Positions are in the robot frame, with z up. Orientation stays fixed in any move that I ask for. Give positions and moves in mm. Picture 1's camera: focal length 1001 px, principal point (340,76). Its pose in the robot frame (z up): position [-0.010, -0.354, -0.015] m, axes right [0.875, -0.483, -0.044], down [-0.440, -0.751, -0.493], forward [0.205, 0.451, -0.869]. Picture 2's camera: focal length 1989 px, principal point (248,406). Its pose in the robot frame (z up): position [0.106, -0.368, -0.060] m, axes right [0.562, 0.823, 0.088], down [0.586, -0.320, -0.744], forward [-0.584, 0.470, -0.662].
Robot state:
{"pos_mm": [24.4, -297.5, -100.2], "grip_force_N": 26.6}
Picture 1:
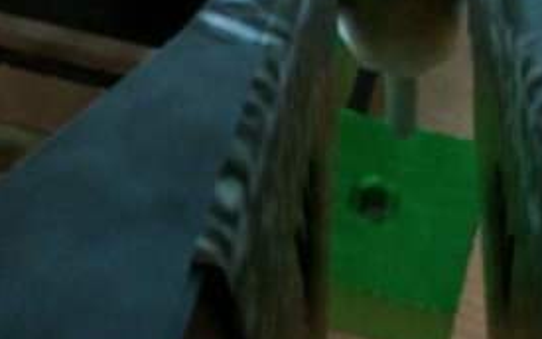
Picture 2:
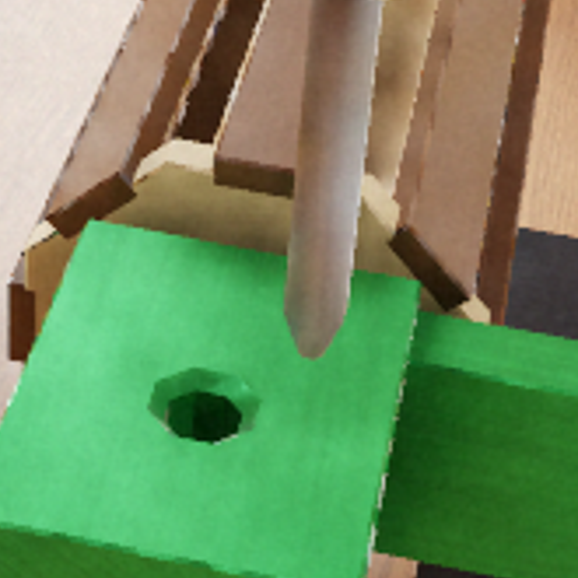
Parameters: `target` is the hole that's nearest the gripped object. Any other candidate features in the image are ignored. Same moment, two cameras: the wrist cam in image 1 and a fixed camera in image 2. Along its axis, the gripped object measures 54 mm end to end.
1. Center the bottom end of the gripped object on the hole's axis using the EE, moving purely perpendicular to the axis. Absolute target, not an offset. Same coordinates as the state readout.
[17.3, -300.9, -100.2]

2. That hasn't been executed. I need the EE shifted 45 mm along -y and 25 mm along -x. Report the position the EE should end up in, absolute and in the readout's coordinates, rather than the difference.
[-0.6, -342.5, -100.2]
